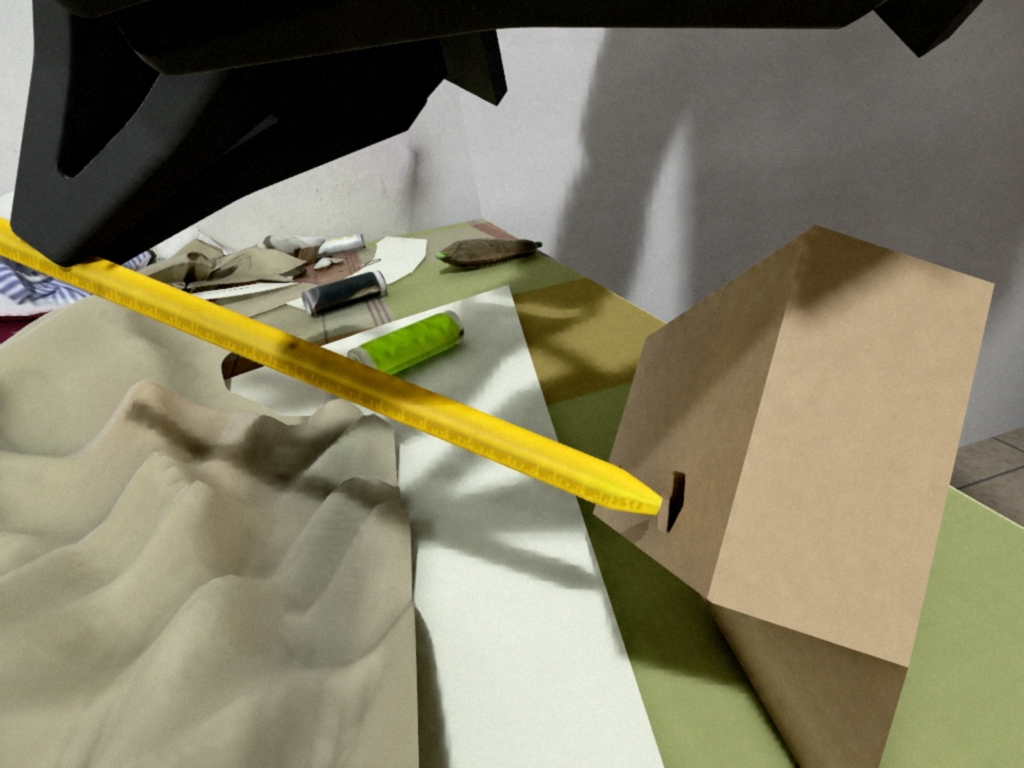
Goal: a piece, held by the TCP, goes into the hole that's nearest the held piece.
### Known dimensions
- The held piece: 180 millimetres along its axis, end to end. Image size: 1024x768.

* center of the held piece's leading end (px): (660,507)
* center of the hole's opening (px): (671,501)
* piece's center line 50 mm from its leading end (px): (389,396)
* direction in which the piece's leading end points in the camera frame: [0.92, 0.36, -0.14]
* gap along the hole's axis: 2 mm
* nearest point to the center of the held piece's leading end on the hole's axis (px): (660,497)
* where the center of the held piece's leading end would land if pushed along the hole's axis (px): (671,510)
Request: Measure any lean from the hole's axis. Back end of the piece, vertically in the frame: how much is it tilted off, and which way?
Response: 4.2°, up
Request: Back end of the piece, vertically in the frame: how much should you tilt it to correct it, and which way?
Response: 4.2°, down
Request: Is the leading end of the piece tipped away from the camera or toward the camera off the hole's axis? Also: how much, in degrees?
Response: toward, 7.6°
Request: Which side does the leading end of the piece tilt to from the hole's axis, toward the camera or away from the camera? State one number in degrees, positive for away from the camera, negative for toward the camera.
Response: -7.6
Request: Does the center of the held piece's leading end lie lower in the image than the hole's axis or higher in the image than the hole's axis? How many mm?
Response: lower, 1 mm
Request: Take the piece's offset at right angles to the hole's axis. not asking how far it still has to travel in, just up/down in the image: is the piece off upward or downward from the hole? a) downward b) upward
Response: a
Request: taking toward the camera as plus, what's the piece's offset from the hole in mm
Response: +1 mm
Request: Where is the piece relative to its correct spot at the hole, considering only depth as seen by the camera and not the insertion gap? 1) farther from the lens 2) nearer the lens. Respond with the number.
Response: 2
